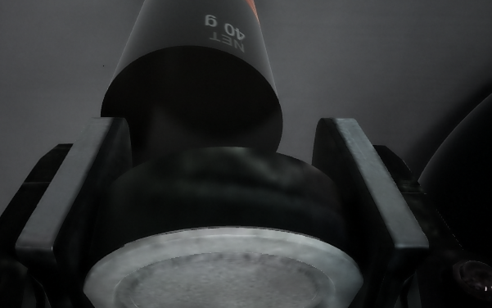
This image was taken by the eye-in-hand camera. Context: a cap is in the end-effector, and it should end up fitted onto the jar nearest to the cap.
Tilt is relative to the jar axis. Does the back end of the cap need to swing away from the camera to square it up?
No
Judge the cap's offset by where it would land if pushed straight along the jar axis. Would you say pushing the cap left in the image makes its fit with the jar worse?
No
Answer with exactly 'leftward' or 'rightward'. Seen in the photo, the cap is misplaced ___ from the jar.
rightward
